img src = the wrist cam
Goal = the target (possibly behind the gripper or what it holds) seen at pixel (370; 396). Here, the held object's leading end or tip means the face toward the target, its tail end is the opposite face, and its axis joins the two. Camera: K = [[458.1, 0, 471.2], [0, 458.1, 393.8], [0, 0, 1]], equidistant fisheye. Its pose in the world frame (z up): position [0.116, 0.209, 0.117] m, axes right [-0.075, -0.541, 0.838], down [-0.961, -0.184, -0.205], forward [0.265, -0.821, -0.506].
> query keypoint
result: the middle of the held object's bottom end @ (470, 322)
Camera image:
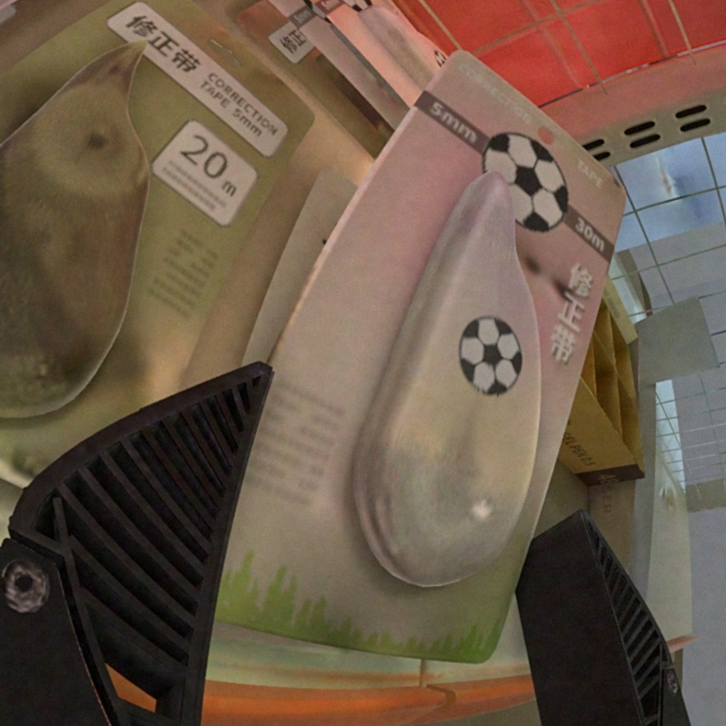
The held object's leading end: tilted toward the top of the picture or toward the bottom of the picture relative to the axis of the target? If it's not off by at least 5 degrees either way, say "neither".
neither
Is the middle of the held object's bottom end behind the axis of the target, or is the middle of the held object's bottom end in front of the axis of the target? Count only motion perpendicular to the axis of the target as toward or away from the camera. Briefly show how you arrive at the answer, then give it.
Leading end at (470, 322), target at (370, 396)
Gap along the axis ≈ 49.8 mm
Pushed straight on, it lands at (335, 370)
Its miss has a component of 25.8 px toward the viewer
Scale that way ≈ 2.18 px/mm
Offset = 25.8 / 2.18 = 11.8 mm
So: In front
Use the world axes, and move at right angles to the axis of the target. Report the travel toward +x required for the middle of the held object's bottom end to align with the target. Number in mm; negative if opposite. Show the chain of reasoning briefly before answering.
Move toward the bottom of the picture ≈ 11.3 mm, along [-0.91, -0.41, 0.00]
Move away from the viewer ≈ 11.8 mm, along [0.41, -0.91, 0.00]
x: 11.3 × -0.91 + 11.8 × 0.41 = -5.4 mm
So: -5.4
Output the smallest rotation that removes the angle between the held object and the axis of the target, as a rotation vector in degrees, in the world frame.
[21, 12, 0]
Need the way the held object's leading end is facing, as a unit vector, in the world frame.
[0.21, -0.36, -0.91]
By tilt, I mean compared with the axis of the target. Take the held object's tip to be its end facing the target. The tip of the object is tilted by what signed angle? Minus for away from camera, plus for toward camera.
-25°
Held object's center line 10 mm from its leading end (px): (496, 315)
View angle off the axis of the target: 47 degrees
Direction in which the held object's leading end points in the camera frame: [-0.58, 0.05, 0.81]
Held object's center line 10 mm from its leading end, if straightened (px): (506, 311)
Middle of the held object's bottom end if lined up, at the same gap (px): (503, 359)
